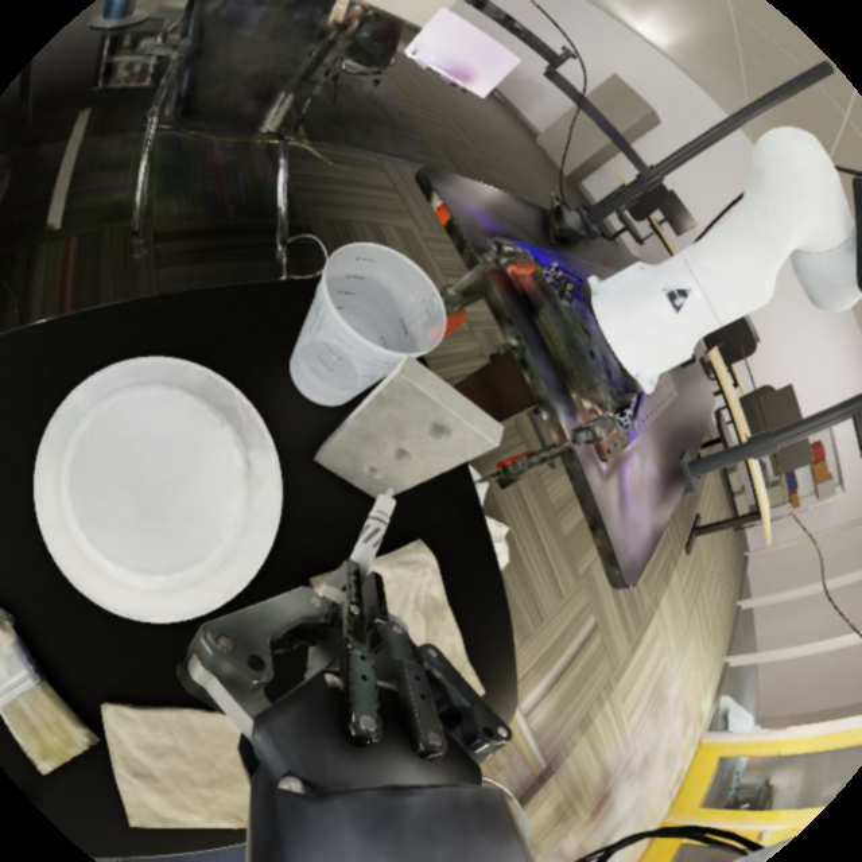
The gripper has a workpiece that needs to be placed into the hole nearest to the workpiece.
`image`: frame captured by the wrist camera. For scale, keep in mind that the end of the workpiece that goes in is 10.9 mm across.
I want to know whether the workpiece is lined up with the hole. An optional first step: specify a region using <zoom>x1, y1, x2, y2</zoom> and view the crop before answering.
<zoom>330, 410, 480, 560</zoom>
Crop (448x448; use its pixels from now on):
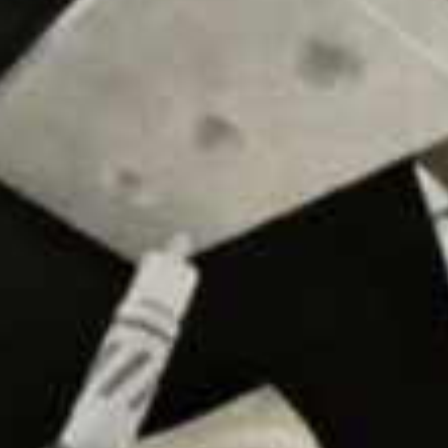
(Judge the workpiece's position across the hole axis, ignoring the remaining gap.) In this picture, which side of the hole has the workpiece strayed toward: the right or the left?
It has strayed toward the right.
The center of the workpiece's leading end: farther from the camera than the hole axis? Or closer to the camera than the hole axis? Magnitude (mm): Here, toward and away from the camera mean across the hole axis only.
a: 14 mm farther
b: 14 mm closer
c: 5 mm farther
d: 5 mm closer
d
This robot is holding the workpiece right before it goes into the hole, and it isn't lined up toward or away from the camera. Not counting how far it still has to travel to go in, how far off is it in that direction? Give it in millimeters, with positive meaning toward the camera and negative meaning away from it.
+5 mm
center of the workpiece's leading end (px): (185, 235)
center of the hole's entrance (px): (212, 135)
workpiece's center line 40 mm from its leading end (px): (107, 416)
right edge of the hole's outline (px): (247, 150)
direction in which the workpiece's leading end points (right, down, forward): [0.31, -0.76, 0.57]
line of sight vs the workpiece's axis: 65°
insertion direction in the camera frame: [0.31, -0.76, 0.57]
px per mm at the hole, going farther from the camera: 2.3
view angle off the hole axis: 60°
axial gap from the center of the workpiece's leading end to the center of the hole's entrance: 26 mm
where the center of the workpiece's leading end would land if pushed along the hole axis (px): (231, 131)
